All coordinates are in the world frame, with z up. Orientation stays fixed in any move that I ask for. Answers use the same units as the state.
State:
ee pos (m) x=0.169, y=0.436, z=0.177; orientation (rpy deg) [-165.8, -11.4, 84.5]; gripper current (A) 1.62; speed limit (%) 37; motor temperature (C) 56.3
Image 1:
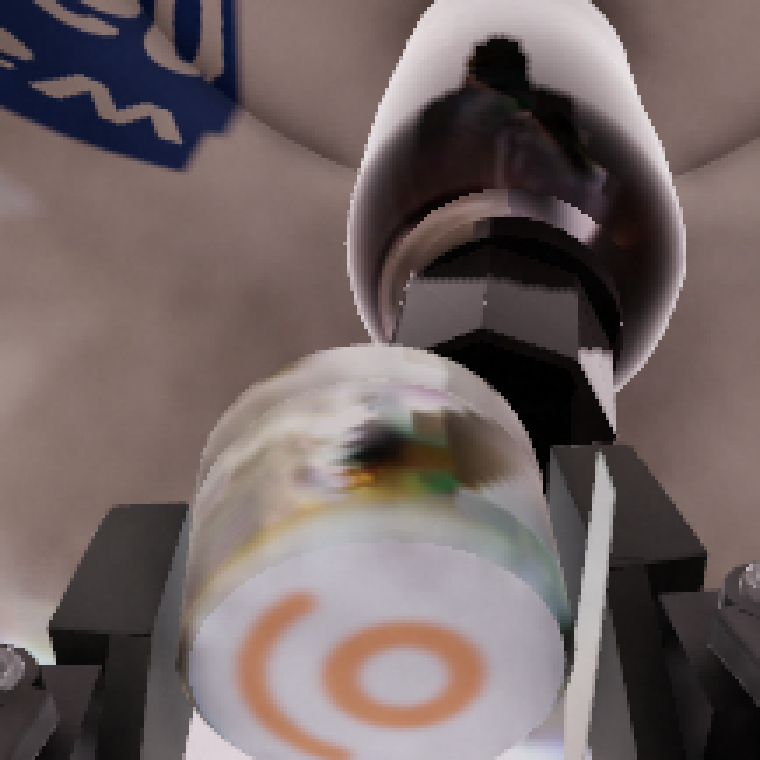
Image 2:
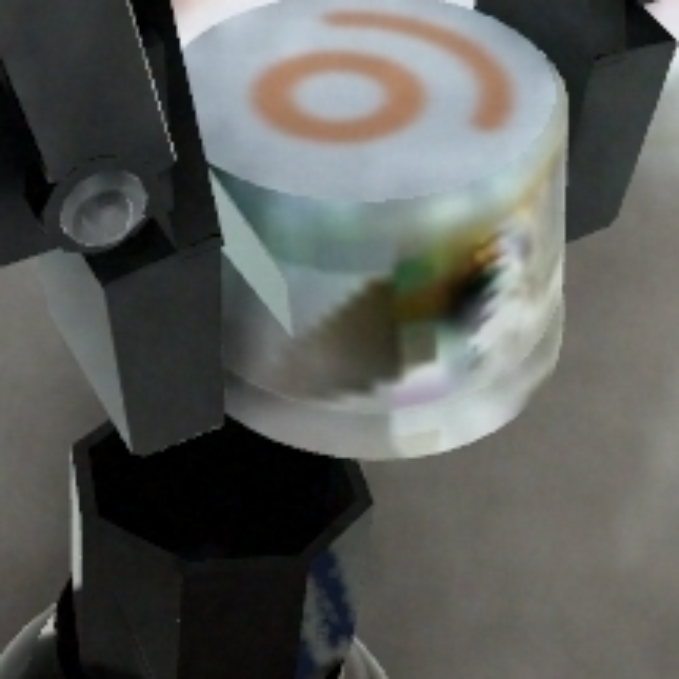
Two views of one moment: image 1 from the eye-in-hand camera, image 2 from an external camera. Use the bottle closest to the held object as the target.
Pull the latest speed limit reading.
37%
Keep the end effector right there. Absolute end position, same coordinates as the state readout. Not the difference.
x=0.169, y=0.436, z=0.177
